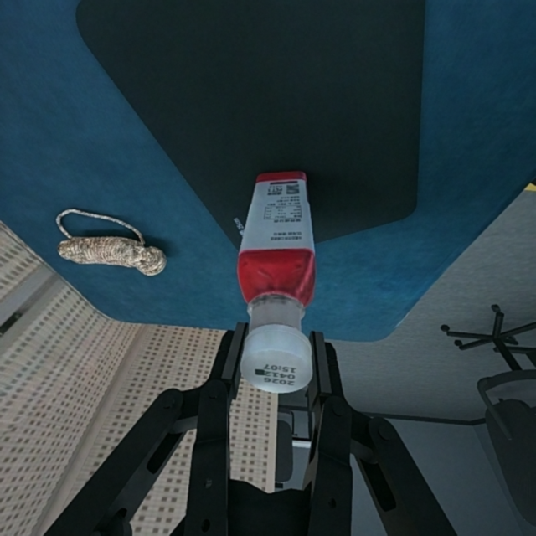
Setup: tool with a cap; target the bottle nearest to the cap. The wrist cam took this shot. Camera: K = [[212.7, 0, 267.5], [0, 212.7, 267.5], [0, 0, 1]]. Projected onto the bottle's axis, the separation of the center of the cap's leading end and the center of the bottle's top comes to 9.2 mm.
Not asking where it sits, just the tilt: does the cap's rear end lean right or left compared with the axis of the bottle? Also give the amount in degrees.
1 deg left
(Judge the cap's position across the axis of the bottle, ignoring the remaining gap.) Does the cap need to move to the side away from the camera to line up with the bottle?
Yes
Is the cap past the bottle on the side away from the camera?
No
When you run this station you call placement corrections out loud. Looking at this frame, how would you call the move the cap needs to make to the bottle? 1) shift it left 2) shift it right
1
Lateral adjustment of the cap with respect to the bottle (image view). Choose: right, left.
Left
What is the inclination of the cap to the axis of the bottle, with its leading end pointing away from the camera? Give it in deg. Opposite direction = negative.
15
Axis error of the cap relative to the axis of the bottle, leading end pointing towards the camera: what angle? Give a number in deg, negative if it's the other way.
-15
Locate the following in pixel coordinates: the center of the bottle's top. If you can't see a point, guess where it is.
(274, 334)
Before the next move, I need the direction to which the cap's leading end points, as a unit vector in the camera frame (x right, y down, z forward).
[0.10, -0.53, 0.84]
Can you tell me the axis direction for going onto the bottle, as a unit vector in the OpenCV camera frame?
[0.08, -0.73, 0.67]
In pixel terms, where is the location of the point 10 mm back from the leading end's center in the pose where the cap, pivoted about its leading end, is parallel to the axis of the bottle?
(276, 364)
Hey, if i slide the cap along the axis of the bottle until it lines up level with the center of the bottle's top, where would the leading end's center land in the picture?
(278, 333)
